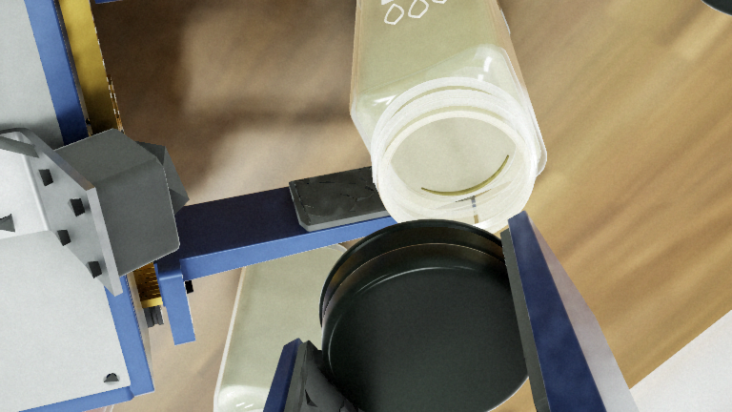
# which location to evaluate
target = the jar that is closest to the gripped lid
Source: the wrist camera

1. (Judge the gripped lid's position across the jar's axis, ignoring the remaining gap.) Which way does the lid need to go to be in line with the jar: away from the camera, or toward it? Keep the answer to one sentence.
It needs to go toward the camera.

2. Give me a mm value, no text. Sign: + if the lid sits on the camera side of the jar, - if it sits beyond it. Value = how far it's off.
-5

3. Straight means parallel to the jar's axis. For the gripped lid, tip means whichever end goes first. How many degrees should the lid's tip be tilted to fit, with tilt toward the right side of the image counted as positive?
2°

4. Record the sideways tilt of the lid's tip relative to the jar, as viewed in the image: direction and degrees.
Left, 2°

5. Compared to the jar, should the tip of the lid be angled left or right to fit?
Right.

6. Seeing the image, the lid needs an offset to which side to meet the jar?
The right

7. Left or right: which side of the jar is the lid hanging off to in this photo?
left

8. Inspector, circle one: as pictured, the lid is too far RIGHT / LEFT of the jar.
Left
